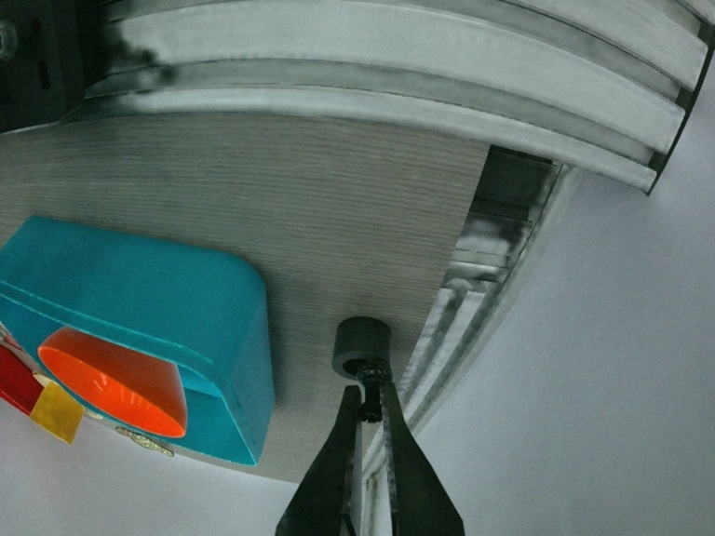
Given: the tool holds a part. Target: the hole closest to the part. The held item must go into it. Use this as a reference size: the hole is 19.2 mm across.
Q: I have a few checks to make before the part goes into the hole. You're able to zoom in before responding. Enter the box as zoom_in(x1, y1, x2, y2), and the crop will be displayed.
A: zoom_in(320, 340, 430, 450)
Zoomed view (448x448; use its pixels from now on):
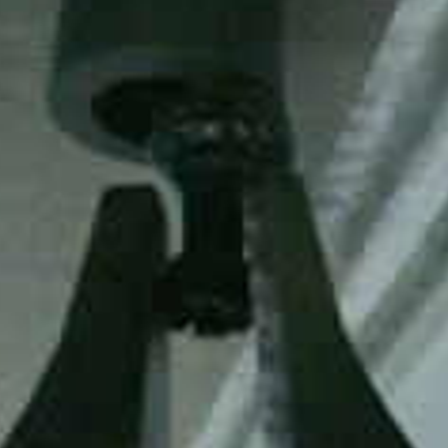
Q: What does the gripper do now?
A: Swing the part's tail end 6° further from the camera, pivoting on its leading end. Move the part 7.4 mm to the left and 5.7 mm further from the camera. Then slide it straight in.
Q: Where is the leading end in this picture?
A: (224, 125)
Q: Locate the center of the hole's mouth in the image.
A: (165, 114)
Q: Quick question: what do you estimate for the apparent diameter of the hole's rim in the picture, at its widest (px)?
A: 150
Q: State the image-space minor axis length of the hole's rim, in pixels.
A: 72
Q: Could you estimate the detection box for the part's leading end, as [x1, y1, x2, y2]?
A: [154, 83, 295, 163]
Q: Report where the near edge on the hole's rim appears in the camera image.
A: (167, 76)
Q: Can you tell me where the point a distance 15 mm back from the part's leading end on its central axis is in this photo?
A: (215, 228)
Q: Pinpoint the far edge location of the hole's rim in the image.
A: (163, 149)
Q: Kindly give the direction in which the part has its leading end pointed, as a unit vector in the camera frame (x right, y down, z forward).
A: [0.11, -0.61, 0.79]
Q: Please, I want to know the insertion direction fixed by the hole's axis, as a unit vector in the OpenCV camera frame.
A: [0.09, -0.69, 0.72]
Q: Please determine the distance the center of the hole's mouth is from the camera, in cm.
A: 17.8 cm
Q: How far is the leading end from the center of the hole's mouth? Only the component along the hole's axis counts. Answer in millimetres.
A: 4.0 mm
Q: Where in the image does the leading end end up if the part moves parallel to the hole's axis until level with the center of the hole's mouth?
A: (226, 97)
